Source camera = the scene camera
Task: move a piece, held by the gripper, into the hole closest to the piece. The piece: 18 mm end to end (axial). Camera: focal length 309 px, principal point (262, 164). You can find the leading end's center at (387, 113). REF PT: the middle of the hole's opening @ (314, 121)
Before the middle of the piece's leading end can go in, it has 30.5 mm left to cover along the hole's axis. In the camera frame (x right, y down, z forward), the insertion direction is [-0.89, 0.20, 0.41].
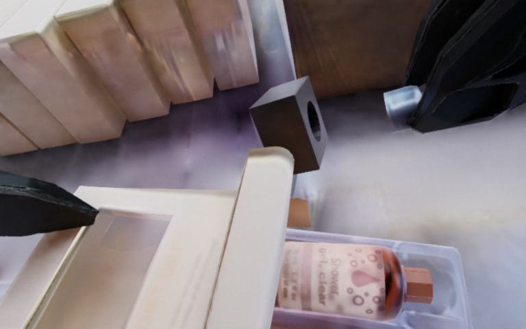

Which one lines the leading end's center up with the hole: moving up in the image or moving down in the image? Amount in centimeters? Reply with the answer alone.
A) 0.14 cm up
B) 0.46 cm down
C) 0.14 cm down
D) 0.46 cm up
D
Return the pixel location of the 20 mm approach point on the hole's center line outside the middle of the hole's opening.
(359, 109)
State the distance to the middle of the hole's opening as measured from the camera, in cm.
14.3 cm
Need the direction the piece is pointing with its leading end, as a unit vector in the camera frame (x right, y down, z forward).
[-0.88, 0.20, 0.43]
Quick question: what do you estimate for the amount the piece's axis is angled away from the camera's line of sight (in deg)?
88
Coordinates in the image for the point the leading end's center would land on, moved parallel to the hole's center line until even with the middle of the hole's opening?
(317, 131)
